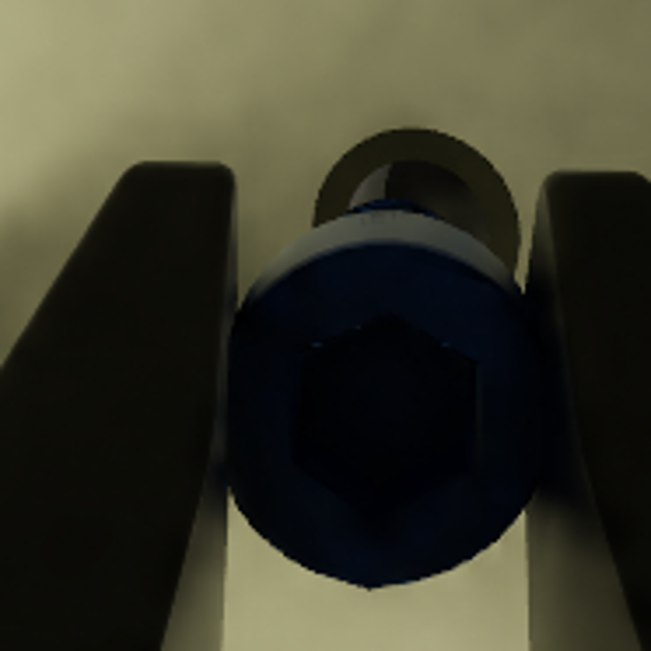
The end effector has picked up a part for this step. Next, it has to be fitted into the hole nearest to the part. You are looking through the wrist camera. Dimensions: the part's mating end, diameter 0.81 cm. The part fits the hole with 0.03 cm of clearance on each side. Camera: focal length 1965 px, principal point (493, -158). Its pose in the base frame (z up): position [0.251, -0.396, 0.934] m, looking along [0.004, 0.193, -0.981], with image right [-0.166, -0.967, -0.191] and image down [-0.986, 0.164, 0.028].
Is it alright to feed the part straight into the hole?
Not yet. Tilt the part's rear end 14° left and 4° down in the image, pivoting on its leading end. Move the part 2 mm left and 1 mm down in the image. Then push it straight in.

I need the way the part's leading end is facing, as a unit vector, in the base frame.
[-0.03, 0.24, -0.97]

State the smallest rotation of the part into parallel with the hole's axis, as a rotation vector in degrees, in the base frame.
[-14, -2, 0]

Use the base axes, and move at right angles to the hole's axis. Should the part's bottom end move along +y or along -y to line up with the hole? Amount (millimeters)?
+y, 3 mm

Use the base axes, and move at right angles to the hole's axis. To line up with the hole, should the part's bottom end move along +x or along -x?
-x

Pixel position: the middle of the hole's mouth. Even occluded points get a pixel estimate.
(415, 234)

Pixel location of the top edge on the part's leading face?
(389, 195)

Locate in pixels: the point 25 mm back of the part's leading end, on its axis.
(384, 393)

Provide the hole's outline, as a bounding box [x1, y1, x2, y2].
[342, 160, 487, 308]

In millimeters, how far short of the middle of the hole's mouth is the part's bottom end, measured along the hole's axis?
16 mm

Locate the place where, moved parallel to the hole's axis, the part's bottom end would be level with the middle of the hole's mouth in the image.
(454, 211)
